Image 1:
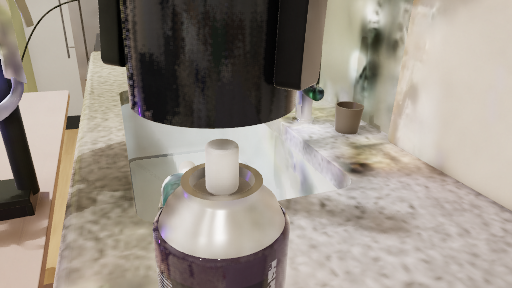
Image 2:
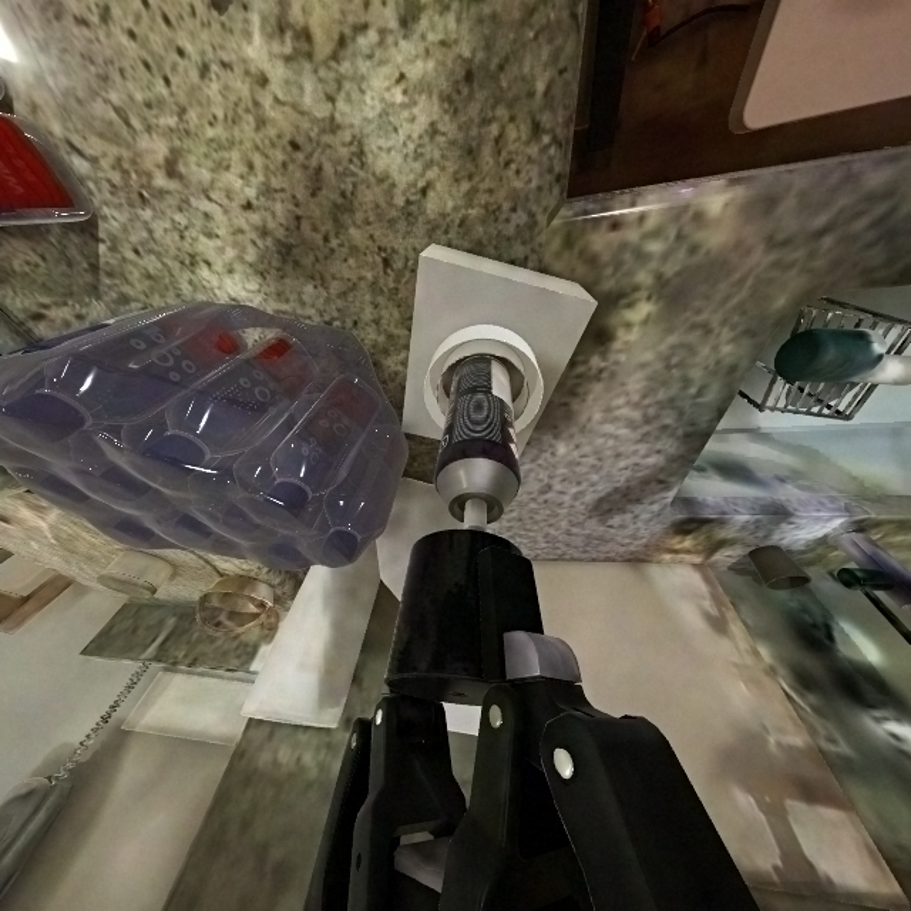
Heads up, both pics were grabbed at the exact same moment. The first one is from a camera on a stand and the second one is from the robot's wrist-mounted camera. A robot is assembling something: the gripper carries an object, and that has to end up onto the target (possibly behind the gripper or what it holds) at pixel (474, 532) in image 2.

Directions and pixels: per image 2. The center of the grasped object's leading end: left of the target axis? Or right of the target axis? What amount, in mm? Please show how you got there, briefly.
Leading end at (466, 560), target at (474, 532)
Gap along the axis ≈ 17.1 mm
Pushed straight on, it lands at (468, 528)
Its miss has a component of 6.5 px left
Scale that way ≈ 1.97 px/mm
Offset = 6.5 / 1.97 = 3.3 mm
So: left, 3.3 mm
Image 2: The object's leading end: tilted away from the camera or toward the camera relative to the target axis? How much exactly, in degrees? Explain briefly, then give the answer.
If it were straight, the object would be seen about 63° from end-on
It's seen about 63° from end-on
Its tail end leans 63 - 63 = 0°
So: 0 deg
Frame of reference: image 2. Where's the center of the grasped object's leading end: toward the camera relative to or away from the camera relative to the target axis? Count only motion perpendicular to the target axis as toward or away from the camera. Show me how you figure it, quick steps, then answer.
Image 2: leading end at (466, 560), target at (474, 532)
Image 1: leading end at (214, 99), target at (221, 143)
Let g be the gap along the axis, d the offset away from image 2's camera, and s the offset to the right in image 2
s ≈ -3.3 mm
In image 2 it looks 13.0 mm out along the axis: 0.84 g + 0.54 d + 0.01 s = 13.0
In image 1 it looks -2.1 mm across the axis (right is positive): 0.99 d - 0.16 s = -2.1
Solving: g = 17.2 mm, d = -2.7 mm
So: toward
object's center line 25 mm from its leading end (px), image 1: (213, 17)
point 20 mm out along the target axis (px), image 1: (221, 88)
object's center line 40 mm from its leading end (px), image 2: (460, 666)
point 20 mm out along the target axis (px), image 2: (473, 570)
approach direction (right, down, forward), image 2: [0.09, -0.67, 0.73]
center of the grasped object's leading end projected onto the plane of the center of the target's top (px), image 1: (215, 148)
